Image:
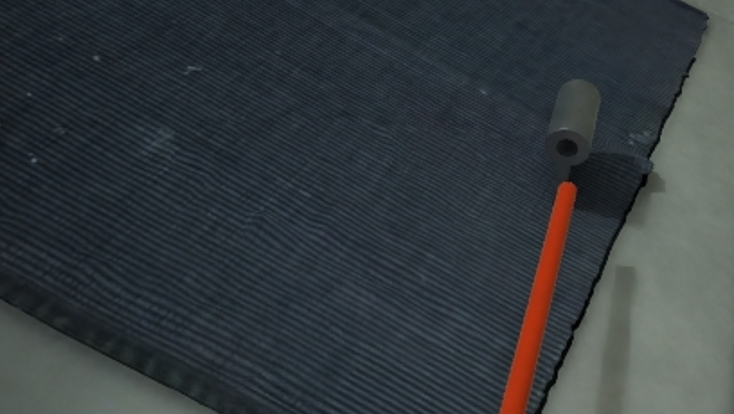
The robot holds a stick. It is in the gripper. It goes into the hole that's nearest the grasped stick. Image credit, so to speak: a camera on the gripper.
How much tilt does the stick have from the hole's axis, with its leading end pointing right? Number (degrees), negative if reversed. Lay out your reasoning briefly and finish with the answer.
Leading end at (567, 188)
50 mm back along its center line: (546, 274)
If it were straight, that would be at (547, 277)
The difference has a component of 1.7 px left
At about 2.61 px/mm, that's 1.7 / 2.61 = 0.7 mm
Its tail end leans asin(0.7 / 50) = 1° that way, so its leading end points right
Final answer: 1

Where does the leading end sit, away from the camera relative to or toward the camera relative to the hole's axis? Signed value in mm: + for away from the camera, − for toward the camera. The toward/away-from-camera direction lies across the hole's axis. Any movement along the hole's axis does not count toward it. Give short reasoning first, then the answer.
Leading end at (567, 188), hole at (567, 148)
Gap along the axis ≈ 28.5 mm
Pushed straight in, it lands at (577, 146)
Its miss has a component of 3.6 px toward the camera
Scale that way ≈ 1.68 px/mm
Offset = 3.6 / 1.68 = 2.1 mm
Final answer: -2.1
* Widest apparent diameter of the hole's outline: 22 px
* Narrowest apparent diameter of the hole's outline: 17 px
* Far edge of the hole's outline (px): (565, 156)
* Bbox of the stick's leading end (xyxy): [558, 181, 577, 195]
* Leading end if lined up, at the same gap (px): (556, 189)
